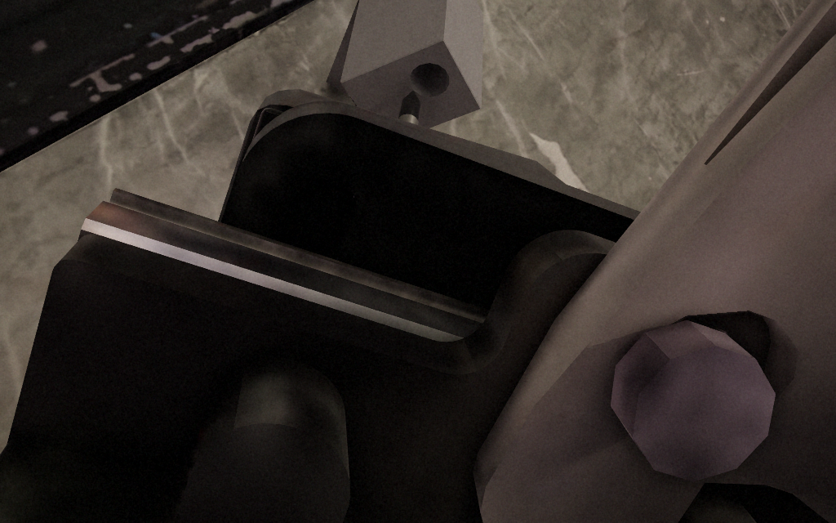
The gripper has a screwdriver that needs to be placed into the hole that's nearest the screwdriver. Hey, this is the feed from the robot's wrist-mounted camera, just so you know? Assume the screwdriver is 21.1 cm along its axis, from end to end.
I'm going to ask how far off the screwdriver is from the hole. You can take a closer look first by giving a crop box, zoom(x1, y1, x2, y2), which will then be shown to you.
zoom(340, 10, 470, 140)
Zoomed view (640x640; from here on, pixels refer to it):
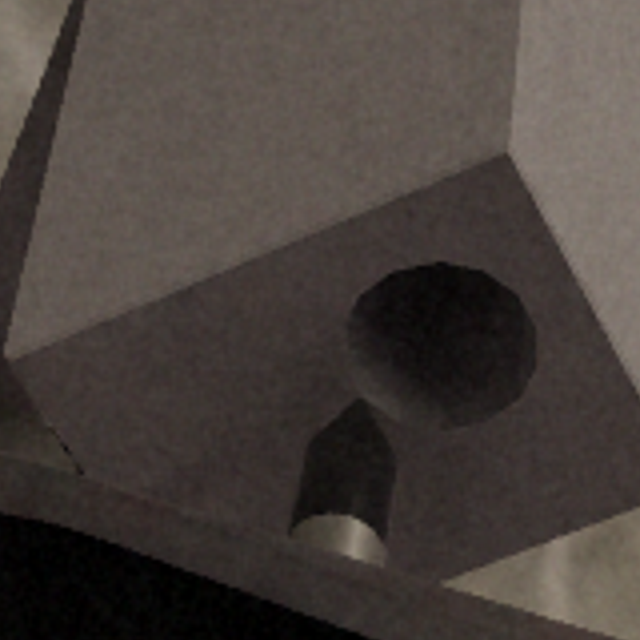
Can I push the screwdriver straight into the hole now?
No. Tilt the screwdriver's back end 4 deg nearer to the camera, pivoting on its leading end. Move the screwdriver 4.4 mm to the right and 2.5 mm nearer to the camera. Then push it straight in.
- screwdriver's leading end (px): (360, 404)
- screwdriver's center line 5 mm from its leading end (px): (351, 456)
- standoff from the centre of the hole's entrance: 3.3 mm
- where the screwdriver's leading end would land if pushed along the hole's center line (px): (364, 374)
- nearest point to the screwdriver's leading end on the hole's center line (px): (436, 377)
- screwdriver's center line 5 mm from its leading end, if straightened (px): (354, 451)
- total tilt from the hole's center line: 4 deg
